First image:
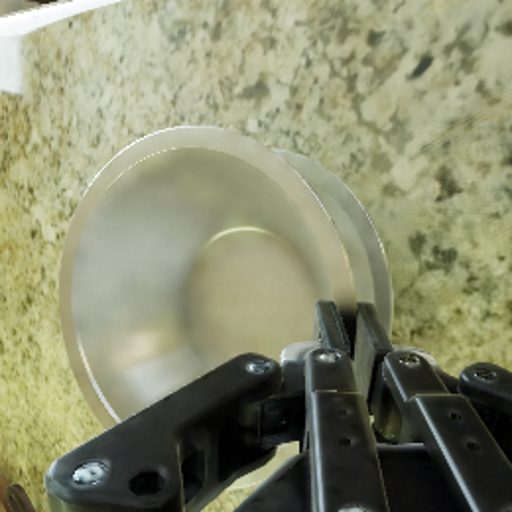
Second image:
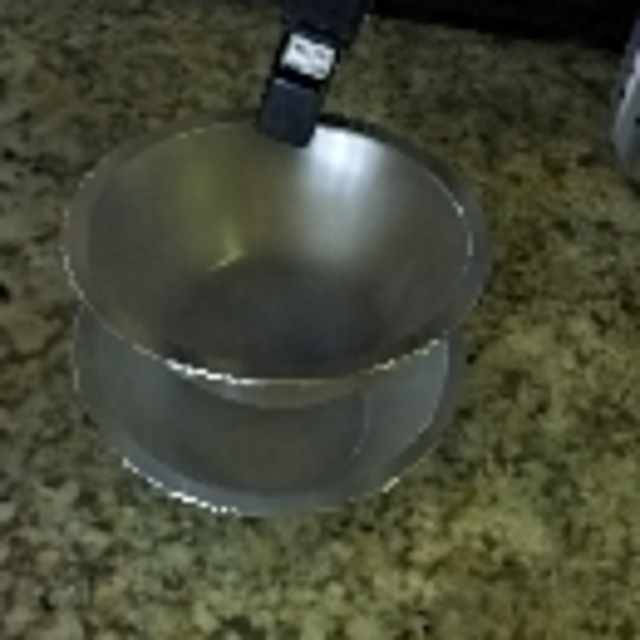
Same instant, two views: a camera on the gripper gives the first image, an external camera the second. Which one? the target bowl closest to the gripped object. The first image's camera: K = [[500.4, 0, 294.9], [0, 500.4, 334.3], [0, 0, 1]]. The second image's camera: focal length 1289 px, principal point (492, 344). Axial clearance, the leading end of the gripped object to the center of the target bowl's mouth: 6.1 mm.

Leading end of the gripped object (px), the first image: (249, 306)
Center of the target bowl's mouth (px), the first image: (256, 301)
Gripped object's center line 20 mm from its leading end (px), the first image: (225, 310)
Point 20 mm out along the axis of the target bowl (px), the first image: (228, 306)
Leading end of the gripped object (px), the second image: (280, 332)
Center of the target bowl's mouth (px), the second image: (275, 343)
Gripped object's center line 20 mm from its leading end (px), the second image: (281, 291)
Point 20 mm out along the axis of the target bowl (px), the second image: (277, 309)
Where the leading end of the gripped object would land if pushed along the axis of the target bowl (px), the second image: (279, 342)
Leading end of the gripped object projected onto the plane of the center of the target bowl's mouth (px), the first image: (257, 305)
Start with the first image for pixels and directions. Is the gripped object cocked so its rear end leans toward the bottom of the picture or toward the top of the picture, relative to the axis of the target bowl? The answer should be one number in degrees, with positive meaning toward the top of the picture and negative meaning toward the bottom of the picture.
0.1
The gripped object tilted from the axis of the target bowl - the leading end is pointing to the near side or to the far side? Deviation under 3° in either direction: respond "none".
Far side
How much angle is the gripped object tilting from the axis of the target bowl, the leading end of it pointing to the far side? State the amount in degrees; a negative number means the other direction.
9.2
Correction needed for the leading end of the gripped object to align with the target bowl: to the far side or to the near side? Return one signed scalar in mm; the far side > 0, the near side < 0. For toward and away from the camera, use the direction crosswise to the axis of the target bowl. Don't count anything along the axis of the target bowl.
0.1
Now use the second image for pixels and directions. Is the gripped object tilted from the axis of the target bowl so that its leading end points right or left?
Right
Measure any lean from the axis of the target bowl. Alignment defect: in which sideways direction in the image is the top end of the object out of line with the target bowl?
Left
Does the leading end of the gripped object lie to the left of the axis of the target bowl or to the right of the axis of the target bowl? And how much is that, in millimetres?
1.5 mm right
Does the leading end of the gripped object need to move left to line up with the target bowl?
Yes
